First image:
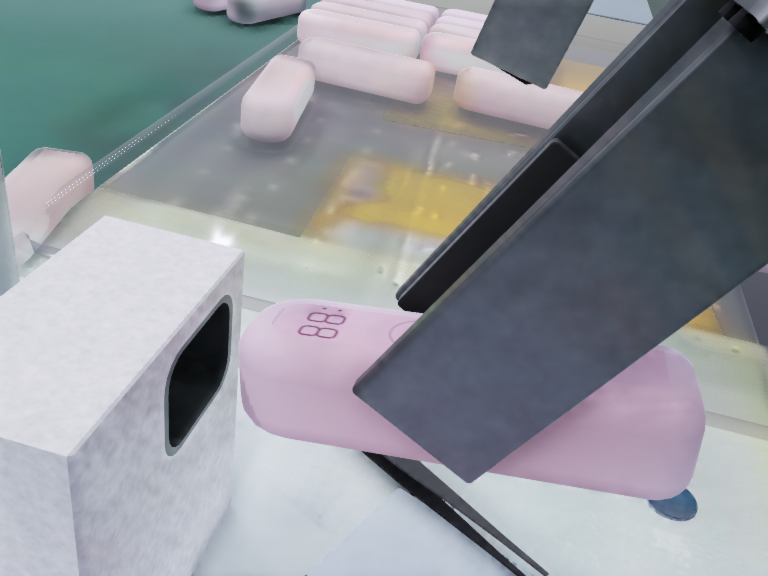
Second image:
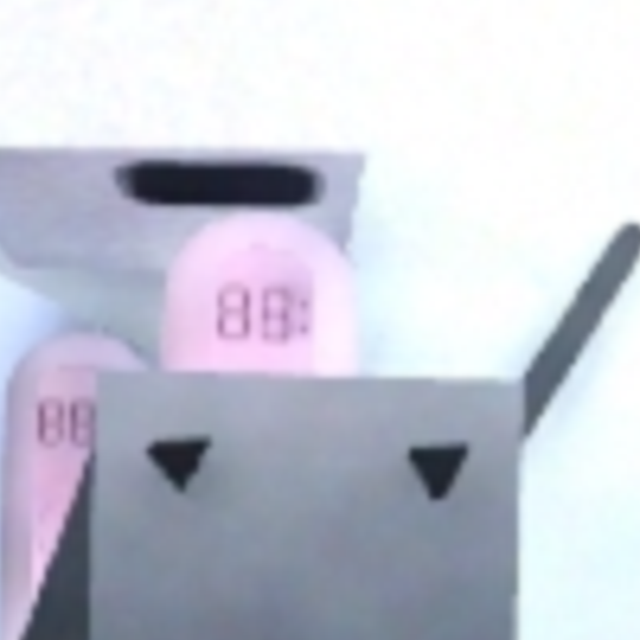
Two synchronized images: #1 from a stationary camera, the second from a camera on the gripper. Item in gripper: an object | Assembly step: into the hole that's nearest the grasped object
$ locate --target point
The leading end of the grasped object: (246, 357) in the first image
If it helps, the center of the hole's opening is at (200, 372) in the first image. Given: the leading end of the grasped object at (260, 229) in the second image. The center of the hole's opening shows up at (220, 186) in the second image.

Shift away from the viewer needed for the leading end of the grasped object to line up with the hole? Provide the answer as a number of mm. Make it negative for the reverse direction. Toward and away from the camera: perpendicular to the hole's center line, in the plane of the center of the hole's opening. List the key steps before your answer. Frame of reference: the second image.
The second image: leading end at (260, 229), hole at (220, 186)
The first image: leading end at (246, 357), hole at (200, 372)
Let g be the gap along the axis, d the offset away from the second image's camera, and s the offset to the right in the second image
s ≈ 6.9 mm
In the second image it looks 6.9 mm out along the axis: 0.96 g + 0.28 d = 6.9
In the first image it looks -5.9 mm across the axis (down is positive): 0.77 d - 0.64 s = -5.9
Solving: g = 7.7 mm, d = -1.9 mm
=> 1.9
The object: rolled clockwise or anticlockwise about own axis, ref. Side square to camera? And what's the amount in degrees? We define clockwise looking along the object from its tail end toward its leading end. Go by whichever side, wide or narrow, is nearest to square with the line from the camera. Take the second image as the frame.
3 degrees clockwise
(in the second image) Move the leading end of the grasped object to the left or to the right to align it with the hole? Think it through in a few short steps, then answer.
Leading end at (260, 229), hole at (220, 186)
Gap along the axis ≈ 7.8 mm
Pushed straight in, it lands at (262, 184)
Its miss has a component of 42.1 px to the right
Scale that way ≈ 6.06 px/mm
Offset = 42.1 / 6.06 = 6.9 mm
=> left
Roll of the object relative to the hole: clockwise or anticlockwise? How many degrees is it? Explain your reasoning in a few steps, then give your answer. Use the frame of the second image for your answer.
Across its leading end, its midline runs from (216, 227) to (305, 232)
Matched to the hole, that would run from (216, 229) to (305, 230)
So it's rolled about 5° clockwise
=> 5 degrees clockwise
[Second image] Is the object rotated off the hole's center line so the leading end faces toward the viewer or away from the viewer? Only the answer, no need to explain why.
away
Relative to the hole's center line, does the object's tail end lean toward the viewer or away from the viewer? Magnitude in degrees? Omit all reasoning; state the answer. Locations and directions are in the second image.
8 degrees toward
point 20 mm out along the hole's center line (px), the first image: (286, 396)
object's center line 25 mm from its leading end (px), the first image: (352, 373)
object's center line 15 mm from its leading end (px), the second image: (258, 317)
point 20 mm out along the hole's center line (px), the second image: (215, 304)
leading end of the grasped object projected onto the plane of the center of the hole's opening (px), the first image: (214, 349)
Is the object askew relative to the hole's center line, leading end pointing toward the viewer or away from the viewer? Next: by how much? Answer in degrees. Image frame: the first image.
5 degrees away
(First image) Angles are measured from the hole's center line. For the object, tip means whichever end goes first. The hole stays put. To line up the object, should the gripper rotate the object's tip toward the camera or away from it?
Rotate the tip 5° toward the camera.
